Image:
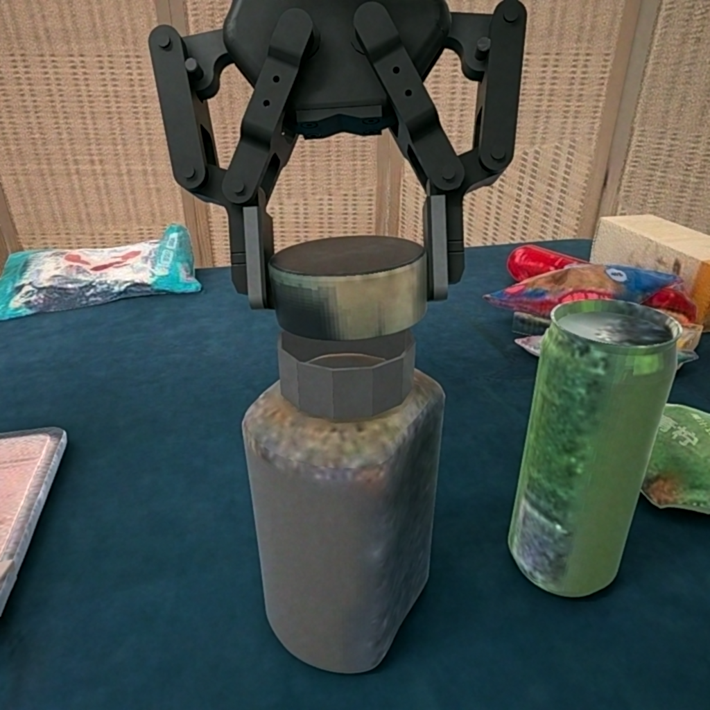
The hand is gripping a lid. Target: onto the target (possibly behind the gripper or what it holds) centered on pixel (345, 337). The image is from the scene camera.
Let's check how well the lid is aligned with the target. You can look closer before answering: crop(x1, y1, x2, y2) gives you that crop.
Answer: crop(230, 220, 490, 480)
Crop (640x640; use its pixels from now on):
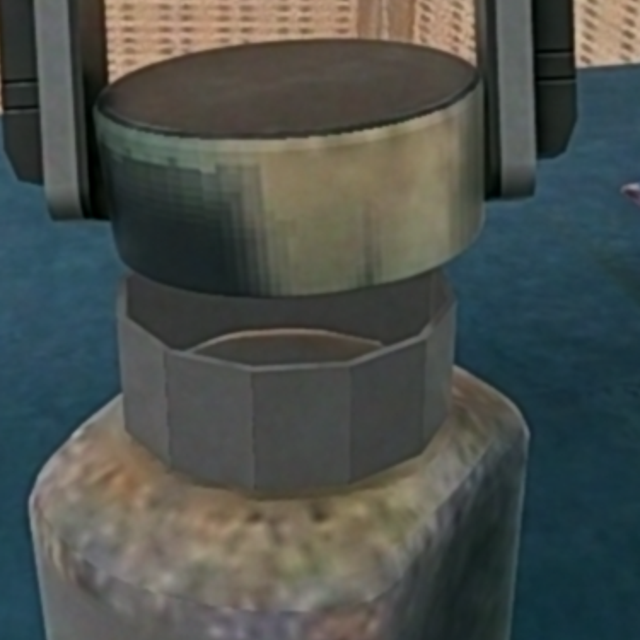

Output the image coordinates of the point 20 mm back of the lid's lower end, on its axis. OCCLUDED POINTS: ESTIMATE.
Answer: (289, 107)

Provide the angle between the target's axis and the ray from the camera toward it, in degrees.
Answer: 64 degrees

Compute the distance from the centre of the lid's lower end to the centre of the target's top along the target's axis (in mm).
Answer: 6.9 mm

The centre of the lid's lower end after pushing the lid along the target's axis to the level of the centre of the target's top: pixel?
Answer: (299, 263)

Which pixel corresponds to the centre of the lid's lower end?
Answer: (298, 225)

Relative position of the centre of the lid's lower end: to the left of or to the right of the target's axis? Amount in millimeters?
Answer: right, 2.4 mm

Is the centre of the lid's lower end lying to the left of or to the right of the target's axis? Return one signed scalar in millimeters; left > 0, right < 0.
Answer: -2.4

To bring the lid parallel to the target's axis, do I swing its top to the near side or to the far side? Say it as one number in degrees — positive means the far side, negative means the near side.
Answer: -3

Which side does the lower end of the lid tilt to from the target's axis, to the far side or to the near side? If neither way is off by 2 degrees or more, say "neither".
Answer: near side

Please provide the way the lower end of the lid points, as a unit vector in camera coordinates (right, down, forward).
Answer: [0.07, 0.91, 0.42]

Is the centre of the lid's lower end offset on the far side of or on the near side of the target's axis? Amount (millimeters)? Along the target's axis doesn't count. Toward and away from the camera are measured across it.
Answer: far side, 9.8 mm

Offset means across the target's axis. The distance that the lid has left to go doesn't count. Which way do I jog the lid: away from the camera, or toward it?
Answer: toward

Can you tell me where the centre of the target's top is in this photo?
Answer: (284, 288)

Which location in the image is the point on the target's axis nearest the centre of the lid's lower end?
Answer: (284, 250)
